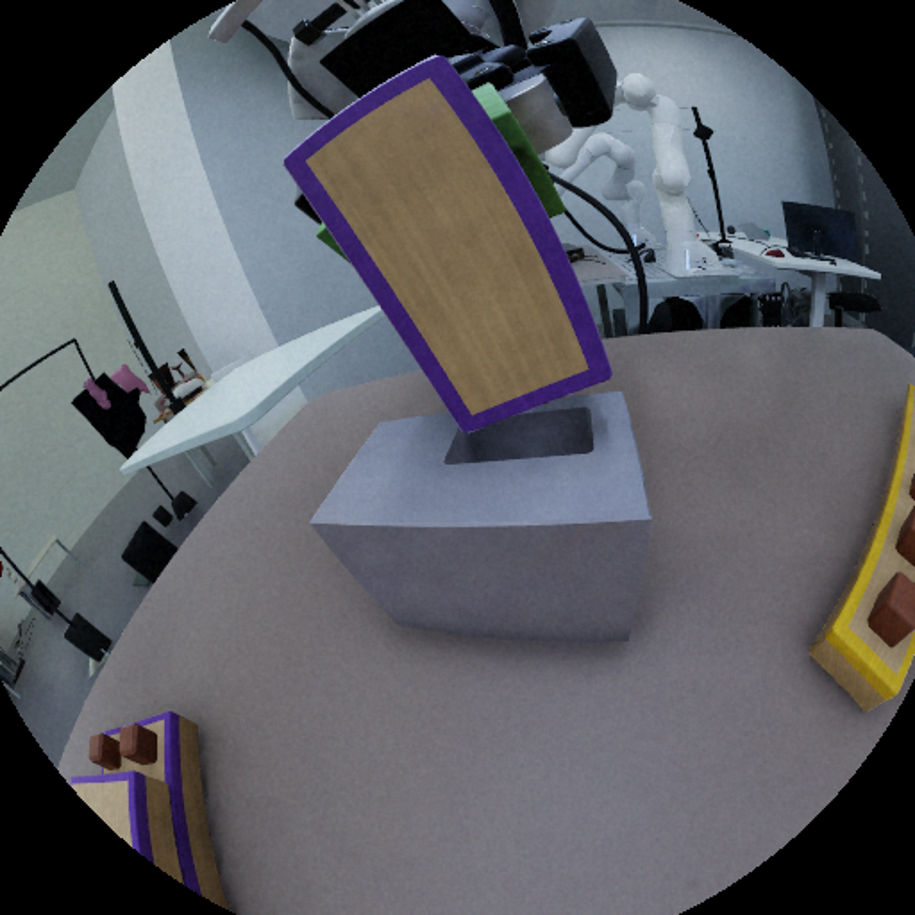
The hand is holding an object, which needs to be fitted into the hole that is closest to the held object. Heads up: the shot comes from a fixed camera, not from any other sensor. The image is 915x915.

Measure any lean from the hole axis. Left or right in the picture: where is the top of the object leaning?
Left
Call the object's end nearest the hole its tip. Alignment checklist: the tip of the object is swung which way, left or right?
right
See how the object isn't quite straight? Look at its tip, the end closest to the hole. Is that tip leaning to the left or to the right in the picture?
Right
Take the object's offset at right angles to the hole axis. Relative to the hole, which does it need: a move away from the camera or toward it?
away
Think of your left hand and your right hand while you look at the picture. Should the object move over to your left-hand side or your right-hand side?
It should move over to the left-hand side.
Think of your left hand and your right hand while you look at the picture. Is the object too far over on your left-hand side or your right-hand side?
It's too far over on the right-hand side.
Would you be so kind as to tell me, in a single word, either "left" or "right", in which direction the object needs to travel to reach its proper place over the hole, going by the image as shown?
left
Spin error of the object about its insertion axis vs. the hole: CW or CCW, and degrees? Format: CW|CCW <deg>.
CCW 8
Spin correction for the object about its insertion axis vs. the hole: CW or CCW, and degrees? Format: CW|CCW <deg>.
CW 8
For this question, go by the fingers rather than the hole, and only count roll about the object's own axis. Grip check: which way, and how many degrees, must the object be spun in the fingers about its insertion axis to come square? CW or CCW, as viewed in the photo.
CW 9°
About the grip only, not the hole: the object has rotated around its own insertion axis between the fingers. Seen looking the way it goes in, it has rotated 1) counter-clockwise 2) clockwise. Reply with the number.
1
